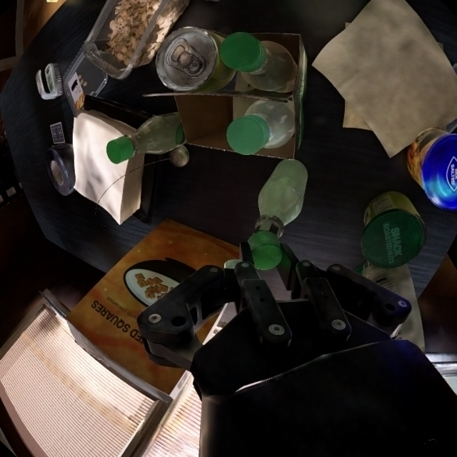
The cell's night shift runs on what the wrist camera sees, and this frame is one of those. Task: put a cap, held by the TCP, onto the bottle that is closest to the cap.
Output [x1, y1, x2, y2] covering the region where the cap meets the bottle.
[200, 200, 300, 300]
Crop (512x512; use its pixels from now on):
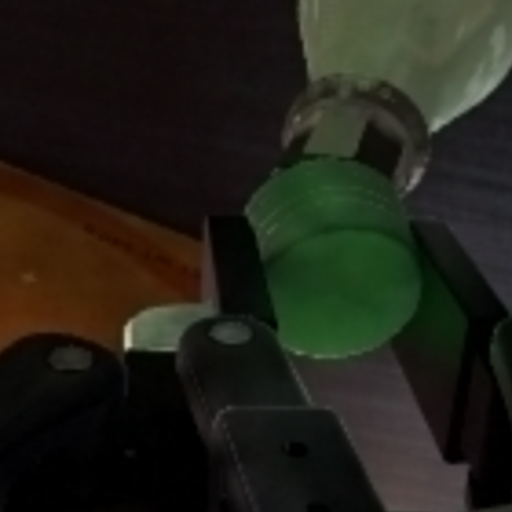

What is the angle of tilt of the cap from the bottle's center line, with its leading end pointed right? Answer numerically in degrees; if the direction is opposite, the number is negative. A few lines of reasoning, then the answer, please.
Leading end at (320, 222)
10 mm back along its center line: (331, 262)
If it were straight, that would be at (303, 262)
The difference has a component of 25.3 px right
At about 6.69 px/mm, that's 25.3 / 6.69 = 3.8 mm
Its tail end leans asin(3.8 / 10) = 22° that way, so its leading end points left
Answer: -22

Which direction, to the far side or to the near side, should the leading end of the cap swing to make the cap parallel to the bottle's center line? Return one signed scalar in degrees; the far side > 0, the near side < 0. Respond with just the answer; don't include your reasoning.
-10
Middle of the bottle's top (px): (328, 204)
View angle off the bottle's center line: 40°
